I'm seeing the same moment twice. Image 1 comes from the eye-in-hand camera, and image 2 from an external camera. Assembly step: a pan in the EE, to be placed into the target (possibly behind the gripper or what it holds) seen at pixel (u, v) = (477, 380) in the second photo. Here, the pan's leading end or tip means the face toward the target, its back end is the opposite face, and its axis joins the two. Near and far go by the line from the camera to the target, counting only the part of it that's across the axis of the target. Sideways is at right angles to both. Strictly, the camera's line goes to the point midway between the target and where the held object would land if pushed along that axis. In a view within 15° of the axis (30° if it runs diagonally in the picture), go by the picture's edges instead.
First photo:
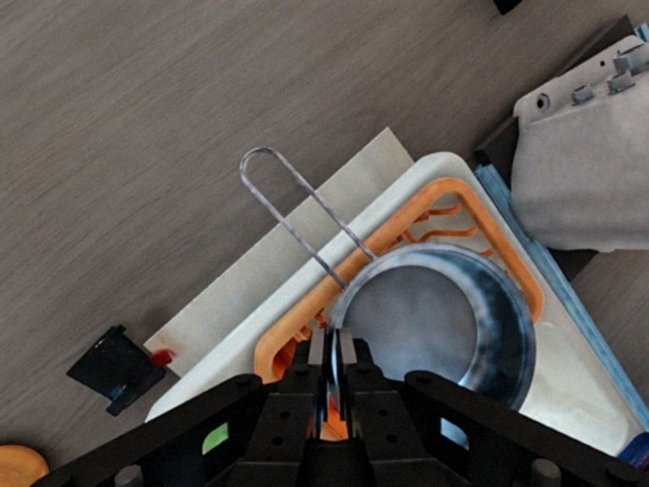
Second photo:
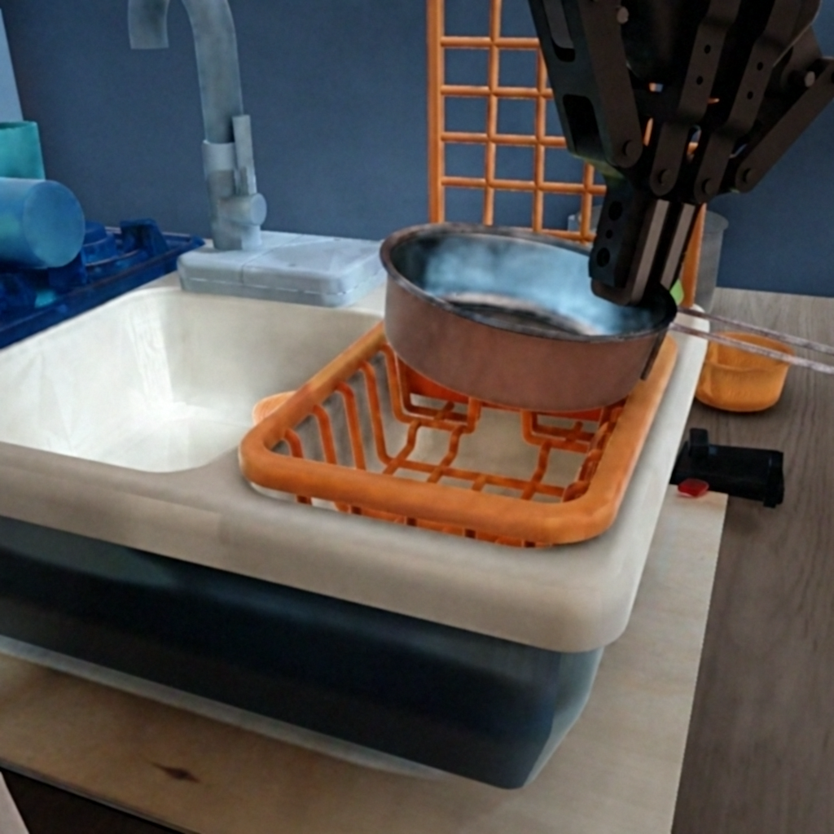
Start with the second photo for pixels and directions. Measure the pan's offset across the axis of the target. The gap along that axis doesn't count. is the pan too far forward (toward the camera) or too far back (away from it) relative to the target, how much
too far back, 1.5 mm
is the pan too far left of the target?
no
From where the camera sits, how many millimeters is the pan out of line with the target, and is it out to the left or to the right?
10.6 mm, to the right
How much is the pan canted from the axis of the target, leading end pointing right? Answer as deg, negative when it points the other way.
-10
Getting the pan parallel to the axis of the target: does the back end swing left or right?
Left
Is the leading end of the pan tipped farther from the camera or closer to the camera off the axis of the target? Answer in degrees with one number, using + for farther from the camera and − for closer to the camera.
2
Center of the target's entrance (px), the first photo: [417, 334]
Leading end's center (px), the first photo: [410, 335]
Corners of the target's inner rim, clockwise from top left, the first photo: [260, 366], [454, 181], [544, 308], [382, 479]
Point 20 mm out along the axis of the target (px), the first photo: [437, 349]
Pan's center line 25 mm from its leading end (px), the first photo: [429, 349]
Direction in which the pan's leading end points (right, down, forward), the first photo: [-0.11, 0.02, 0.99]
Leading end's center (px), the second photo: [509, 353]
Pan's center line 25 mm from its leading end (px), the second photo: [525, 285]
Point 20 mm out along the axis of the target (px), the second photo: [478, 326]
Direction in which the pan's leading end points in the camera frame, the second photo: [-0.16, 0.86, 0.48]
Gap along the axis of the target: 9.7 mm
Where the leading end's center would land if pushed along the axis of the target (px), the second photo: [508, 379]
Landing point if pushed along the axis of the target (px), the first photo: [402, 328]
